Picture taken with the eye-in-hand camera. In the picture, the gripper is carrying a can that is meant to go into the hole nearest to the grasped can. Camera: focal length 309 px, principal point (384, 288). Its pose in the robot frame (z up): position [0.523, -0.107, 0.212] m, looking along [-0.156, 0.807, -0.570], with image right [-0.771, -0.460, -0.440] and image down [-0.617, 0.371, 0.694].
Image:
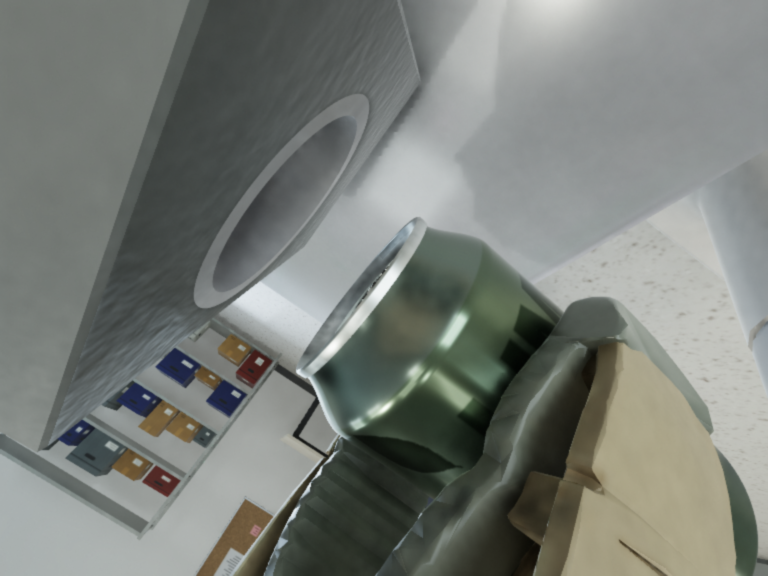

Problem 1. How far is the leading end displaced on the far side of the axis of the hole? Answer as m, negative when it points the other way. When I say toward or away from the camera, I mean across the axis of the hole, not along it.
-0.023

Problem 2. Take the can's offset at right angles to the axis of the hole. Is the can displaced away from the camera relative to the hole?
No

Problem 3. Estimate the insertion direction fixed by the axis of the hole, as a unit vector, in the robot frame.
[1.00, 0.00, 0.00]

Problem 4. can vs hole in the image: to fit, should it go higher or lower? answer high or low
high

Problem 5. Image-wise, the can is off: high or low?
Low

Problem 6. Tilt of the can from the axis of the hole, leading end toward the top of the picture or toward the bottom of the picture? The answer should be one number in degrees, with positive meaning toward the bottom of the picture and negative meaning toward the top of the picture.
0

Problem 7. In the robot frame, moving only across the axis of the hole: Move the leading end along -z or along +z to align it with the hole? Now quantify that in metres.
0.019 m -z

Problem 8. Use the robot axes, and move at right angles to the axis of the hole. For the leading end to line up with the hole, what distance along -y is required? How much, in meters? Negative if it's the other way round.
-0.015

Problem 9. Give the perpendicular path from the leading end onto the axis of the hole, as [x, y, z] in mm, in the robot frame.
[0.0, 15.0, -18.6]
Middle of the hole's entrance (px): (291, 209)
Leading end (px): (356, 290)
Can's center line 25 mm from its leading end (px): (423, 343)
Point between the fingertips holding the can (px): (483, 347)
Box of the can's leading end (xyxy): [295, 215, 418, 371]
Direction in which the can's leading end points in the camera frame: [-0.77, -0.62, -0.15]
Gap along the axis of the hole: 0.032 m
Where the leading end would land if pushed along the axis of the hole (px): (260, 215)
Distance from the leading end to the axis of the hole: 0.024 m
